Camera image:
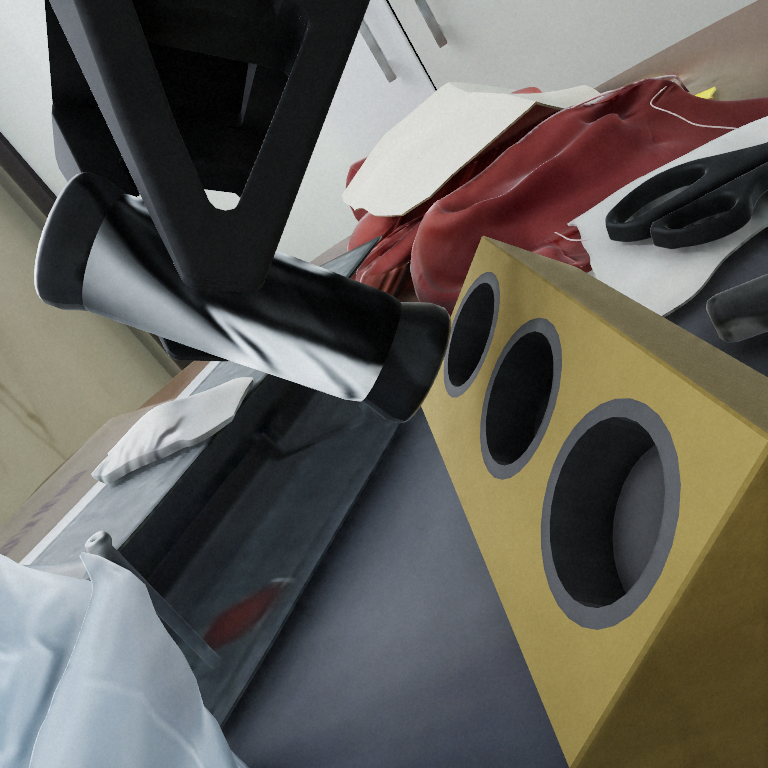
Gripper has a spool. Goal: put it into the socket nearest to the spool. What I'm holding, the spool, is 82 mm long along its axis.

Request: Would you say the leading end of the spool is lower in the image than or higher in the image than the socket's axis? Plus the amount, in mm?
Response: higher, 1.3 mm
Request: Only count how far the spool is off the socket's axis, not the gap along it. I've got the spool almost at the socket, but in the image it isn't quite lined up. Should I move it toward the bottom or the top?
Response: bottom
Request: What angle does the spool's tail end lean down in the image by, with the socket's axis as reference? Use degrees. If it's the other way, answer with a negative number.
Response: -4.1
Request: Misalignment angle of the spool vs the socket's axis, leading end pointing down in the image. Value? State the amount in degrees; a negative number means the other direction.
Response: +4.1
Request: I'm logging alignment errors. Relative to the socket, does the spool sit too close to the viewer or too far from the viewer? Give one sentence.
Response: It sits too far from the viewer.
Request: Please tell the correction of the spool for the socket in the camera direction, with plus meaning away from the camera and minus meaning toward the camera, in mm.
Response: -6.3 mm
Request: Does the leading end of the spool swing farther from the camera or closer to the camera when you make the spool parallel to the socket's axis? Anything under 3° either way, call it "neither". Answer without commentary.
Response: neither
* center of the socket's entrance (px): [516, 397]
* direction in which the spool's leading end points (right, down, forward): [0.92, 0.32, 0.24]
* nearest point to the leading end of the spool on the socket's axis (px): [431, 374]
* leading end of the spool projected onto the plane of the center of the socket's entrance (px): [507, 389]
